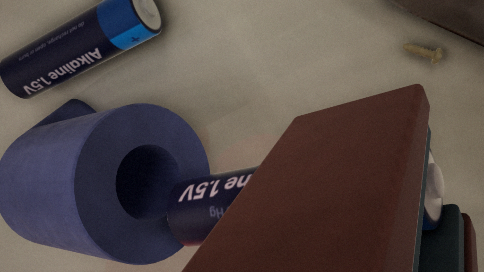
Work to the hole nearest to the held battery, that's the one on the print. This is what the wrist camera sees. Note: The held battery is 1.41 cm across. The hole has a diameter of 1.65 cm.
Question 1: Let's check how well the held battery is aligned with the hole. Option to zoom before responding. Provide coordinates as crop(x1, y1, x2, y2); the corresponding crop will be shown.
crop(60, 42, 290, 272)
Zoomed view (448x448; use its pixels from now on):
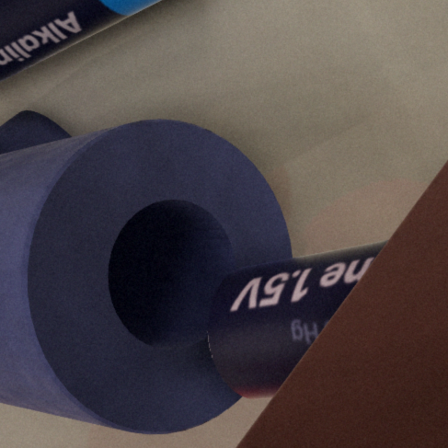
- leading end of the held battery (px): (251, 332)
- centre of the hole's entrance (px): (175, 273)
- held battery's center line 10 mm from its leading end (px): (324, 323)
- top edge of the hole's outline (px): (179, 199)
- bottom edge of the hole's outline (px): (171, 349)
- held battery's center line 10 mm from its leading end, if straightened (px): (313, 336)
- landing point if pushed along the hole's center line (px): (209, 329)

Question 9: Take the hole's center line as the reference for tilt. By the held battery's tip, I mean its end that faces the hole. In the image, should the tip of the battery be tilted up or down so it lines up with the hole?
up

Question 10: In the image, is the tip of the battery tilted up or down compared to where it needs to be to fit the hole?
down

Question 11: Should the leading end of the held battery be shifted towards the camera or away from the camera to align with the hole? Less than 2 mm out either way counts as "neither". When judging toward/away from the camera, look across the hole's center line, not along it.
towards

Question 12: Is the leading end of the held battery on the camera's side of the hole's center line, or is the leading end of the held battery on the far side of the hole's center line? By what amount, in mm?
4.8 mm to the far side

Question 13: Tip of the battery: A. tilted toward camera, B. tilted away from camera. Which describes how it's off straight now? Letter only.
A

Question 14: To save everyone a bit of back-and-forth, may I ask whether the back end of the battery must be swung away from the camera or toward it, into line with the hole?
Toward
